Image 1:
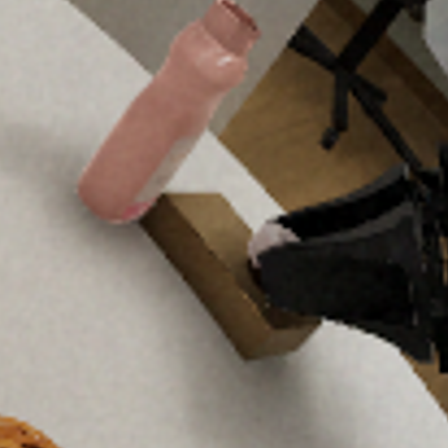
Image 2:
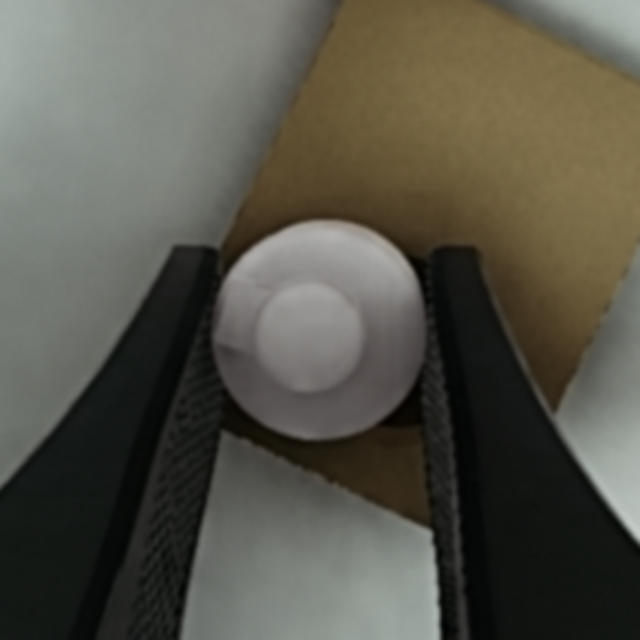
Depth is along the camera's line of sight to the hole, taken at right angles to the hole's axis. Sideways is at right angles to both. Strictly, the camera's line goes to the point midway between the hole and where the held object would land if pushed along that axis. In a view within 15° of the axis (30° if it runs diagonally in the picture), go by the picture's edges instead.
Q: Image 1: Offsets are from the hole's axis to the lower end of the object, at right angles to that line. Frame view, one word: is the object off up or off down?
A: up
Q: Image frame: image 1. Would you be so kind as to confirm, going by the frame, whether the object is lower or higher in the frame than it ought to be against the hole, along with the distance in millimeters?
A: Higher, 4.5 mm
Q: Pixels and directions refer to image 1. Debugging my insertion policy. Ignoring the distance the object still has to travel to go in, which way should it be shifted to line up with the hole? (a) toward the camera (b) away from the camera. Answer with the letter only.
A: b
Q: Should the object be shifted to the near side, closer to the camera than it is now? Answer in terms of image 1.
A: No
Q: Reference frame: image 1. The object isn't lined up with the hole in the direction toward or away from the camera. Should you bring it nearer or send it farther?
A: Farther
